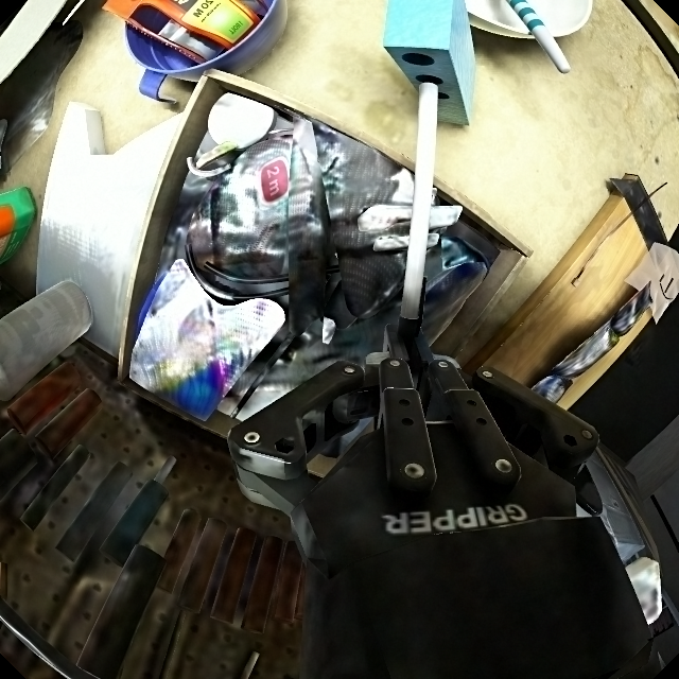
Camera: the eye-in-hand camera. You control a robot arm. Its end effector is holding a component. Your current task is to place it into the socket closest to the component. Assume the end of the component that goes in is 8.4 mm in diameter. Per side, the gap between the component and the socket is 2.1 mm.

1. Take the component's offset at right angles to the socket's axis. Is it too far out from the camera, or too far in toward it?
Too far out from the camera, 4 mm.

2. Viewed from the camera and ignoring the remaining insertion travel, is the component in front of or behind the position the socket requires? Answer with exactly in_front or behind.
behind

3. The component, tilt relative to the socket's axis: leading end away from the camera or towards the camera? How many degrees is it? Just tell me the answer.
6° away

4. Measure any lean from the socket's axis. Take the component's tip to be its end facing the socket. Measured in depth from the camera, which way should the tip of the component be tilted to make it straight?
Toward the camera
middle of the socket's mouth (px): [429, 79]
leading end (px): [428, 85]
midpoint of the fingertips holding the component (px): [399, 341]
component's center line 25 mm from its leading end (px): [426, 133]
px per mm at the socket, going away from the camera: 0.7
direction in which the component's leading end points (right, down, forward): [0.06, -0.92, -0.39]
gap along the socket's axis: 2 mm
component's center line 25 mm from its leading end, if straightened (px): [422, 134]
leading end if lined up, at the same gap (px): [428, 83]
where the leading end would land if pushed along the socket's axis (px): [429, 82]
